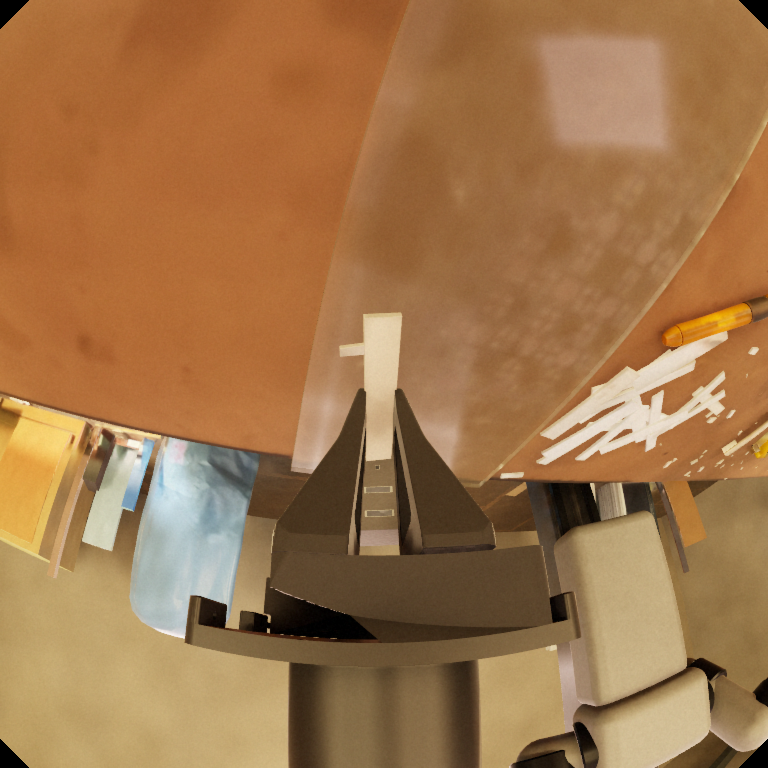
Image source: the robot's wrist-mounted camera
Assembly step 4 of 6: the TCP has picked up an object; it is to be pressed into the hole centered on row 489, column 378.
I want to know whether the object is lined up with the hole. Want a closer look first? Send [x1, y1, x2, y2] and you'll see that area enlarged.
[320, 390, 450, 520]
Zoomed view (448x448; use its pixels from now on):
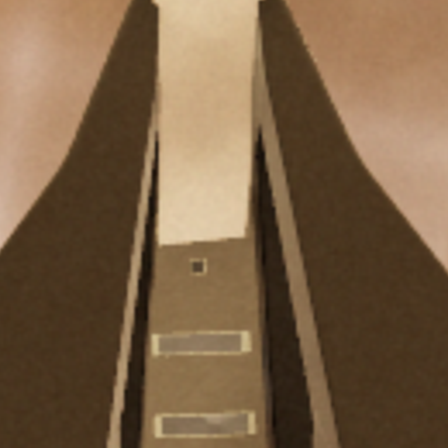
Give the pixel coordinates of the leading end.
(201, 234)
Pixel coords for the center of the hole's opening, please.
(201, 343)
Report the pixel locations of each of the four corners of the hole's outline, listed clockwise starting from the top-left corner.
(158, 335), (242, 332), (243, 351), (159, 354)
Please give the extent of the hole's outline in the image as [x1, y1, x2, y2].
[158, 332, 243, 354]
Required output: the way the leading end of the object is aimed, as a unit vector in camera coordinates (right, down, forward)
[-0.02, 0.72, 0.70]
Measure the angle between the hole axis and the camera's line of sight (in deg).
24
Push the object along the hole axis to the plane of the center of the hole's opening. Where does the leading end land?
(201, 310)
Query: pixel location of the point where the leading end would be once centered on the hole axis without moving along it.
(200, 270)
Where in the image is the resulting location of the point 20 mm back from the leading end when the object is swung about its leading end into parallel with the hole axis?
(201, 162)
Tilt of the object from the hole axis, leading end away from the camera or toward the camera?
Toward
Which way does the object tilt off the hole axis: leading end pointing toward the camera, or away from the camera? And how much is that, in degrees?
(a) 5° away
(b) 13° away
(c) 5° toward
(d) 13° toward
c
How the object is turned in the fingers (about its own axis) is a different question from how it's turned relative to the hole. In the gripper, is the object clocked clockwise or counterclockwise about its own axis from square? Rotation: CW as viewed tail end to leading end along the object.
Counterclockwise
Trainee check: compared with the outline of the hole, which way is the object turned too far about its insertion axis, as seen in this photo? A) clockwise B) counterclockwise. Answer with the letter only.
B
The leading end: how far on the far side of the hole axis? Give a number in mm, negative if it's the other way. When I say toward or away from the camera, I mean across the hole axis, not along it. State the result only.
6
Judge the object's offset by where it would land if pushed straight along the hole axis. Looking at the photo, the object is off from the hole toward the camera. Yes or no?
No
